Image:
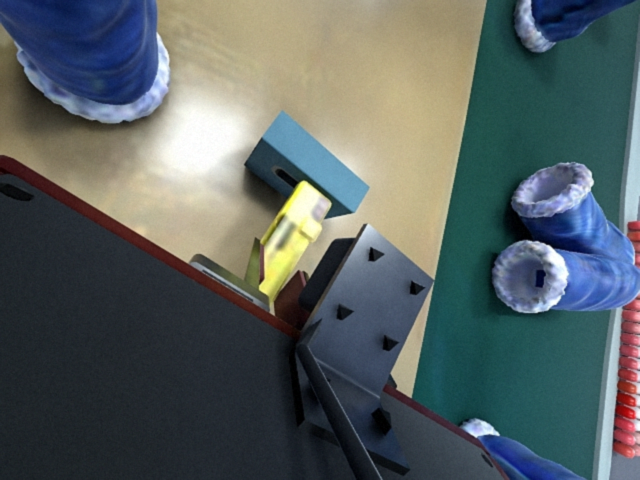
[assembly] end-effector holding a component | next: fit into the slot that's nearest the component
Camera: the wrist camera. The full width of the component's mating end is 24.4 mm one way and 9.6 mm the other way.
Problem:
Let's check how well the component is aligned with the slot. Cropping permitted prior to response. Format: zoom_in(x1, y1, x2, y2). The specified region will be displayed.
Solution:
zoom_in(220, 130, 380, 290)
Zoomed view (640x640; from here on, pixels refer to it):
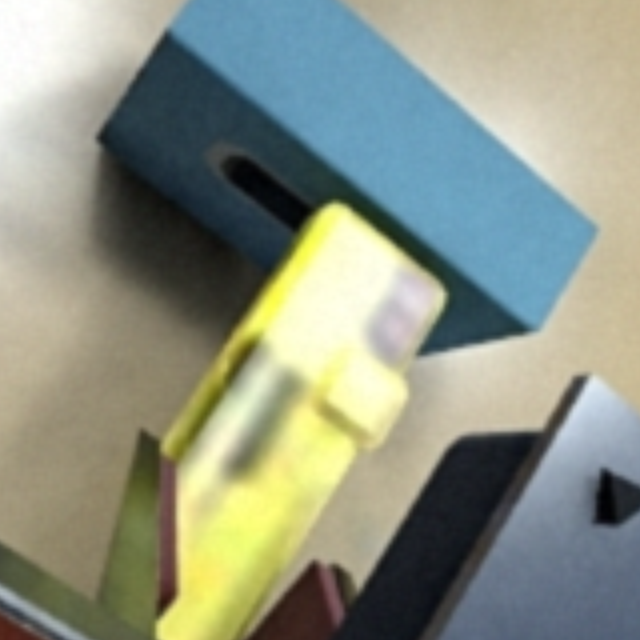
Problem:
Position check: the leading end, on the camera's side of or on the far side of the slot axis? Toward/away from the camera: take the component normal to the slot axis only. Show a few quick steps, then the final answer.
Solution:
Leading end at x=386, y=247, slot at x=294, y=214
Gap along the axis ≈ 2.3 mm
Pushed straight in, it lands at x=394, y=236
Its miss has a component of 38.3 px towards the camera
Scale that way ≈ 2.31 px/mm
Offset = 38.3 / 2.31 = 16.6 mm
=> camera's side
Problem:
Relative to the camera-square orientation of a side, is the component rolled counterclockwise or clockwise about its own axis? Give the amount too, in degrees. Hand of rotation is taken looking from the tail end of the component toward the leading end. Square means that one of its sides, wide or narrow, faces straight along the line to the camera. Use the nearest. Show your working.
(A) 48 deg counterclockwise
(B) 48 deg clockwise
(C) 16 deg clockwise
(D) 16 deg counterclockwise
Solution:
Across its leading end, its midline runs from x=328, y=200 to x=442, y=293
Square to the camera, that would run from x=322, y=206 to x=449, y=288
So it's rolled about 16° clockwise
=> C
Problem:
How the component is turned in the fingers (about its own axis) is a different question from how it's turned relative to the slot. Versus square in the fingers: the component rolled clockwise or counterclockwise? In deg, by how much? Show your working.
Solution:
Across its leading end, its midline runs from x=328, y=200 to x=442, y=293
Square in the fingers, that would run from x=327, y=200 to x=442, y=292
So it's rolled about 1° clockwise
=> clockwise, 1 deg
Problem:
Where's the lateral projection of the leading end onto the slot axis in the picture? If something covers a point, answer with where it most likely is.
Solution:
x=287, y=225
